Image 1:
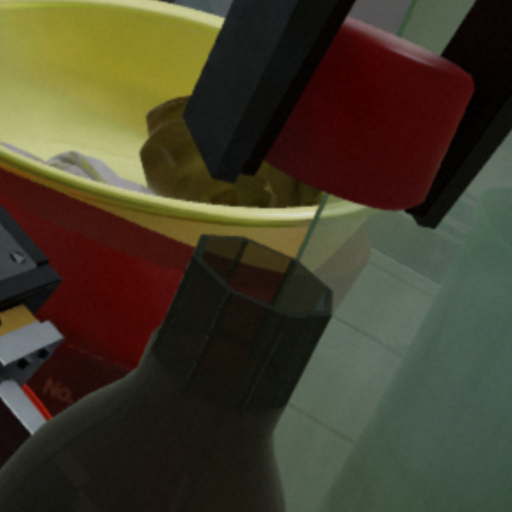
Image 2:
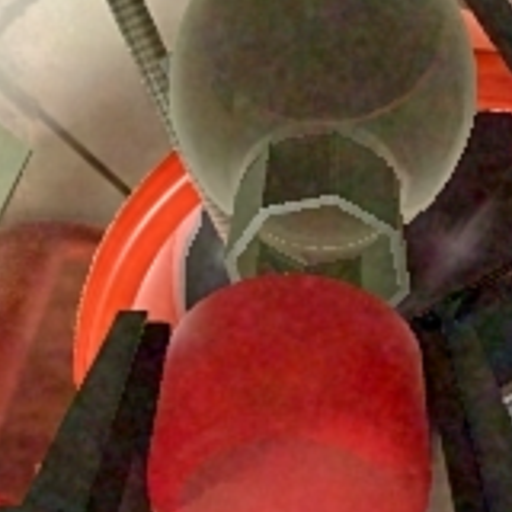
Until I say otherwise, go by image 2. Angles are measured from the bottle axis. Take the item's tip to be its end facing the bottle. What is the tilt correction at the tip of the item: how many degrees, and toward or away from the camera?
5° away from the camera
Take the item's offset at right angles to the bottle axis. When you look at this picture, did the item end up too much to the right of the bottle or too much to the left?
left
